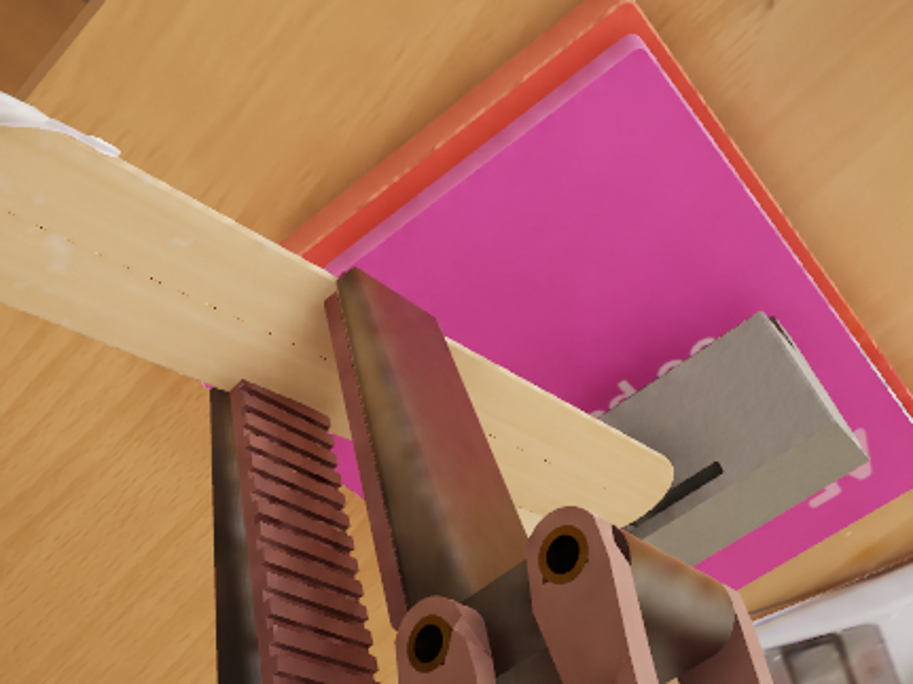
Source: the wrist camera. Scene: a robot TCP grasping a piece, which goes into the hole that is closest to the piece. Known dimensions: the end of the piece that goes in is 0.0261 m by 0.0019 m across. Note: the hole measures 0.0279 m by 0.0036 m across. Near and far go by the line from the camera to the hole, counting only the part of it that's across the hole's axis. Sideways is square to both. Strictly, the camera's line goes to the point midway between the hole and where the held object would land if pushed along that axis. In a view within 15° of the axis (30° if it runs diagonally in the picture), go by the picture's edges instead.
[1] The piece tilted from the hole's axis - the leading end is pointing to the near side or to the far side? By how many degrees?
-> Near side, 5.7°

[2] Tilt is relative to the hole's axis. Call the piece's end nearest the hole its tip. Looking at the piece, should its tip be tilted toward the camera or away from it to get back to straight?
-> away

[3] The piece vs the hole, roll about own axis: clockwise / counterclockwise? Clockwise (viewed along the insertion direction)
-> Counterclockwise

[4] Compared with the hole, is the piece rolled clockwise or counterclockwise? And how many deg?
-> Counterclockwise, 6.6°

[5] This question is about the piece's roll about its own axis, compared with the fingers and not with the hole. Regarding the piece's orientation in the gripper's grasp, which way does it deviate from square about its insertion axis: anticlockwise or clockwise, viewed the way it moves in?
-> Anticlockwise

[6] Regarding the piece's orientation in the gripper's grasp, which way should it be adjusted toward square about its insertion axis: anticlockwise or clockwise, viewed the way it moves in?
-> Clockwise

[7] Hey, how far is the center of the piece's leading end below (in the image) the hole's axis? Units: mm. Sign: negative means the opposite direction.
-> 5.0

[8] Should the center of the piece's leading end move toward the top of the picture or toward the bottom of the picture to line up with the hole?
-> Up

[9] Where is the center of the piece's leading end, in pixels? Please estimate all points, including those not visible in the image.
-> (649, 507)

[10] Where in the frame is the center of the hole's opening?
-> (672, 496)

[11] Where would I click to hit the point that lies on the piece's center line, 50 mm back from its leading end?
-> (530, 450)

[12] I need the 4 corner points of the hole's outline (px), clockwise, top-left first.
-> (622, 519), (717, 459), (725, 472), (628, 532)

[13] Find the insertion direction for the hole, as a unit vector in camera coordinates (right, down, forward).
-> [0.51, 0.36, 0.78]

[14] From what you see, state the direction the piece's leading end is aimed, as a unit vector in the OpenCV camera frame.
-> [0.60, 0.36, 0.72]

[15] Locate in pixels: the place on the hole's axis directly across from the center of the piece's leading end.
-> (659, 488)

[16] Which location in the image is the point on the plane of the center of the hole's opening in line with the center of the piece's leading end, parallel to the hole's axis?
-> (663, 514)

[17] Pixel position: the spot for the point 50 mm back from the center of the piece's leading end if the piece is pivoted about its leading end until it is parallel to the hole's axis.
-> (552, 452)
